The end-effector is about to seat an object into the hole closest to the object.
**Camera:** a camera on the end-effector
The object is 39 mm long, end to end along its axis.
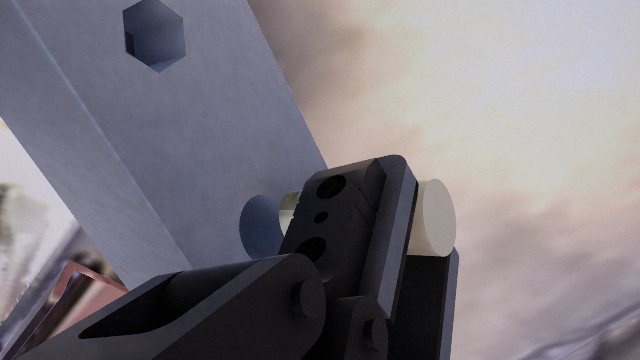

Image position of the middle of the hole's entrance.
(267, 230)
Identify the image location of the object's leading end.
(297, 220)
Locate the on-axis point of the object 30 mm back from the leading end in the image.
(402, 219)
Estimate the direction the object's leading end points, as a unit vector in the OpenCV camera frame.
[-0.80, 0.05, 0.60]
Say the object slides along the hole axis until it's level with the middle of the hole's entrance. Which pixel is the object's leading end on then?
(268, 218)
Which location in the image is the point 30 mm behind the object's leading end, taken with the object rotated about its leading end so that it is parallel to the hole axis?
(393, 226)
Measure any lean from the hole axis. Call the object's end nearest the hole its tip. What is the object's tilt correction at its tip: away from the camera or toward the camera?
The tip needs 7° away from the camera.
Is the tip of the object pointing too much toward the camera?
Yes
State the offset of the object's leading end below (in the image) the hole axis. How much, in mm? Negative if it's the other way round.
-3
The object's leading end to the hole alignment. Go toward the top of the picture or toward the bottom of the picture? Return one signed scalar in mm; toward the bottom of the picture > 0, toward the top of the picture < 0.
3
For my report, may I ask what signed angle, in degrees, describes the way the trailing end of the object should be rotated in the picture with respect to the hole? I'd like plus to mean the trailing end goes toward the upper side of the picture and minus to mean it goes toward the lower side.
-4°
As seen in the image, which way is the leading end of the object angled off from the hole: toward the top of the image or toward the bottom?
bottom
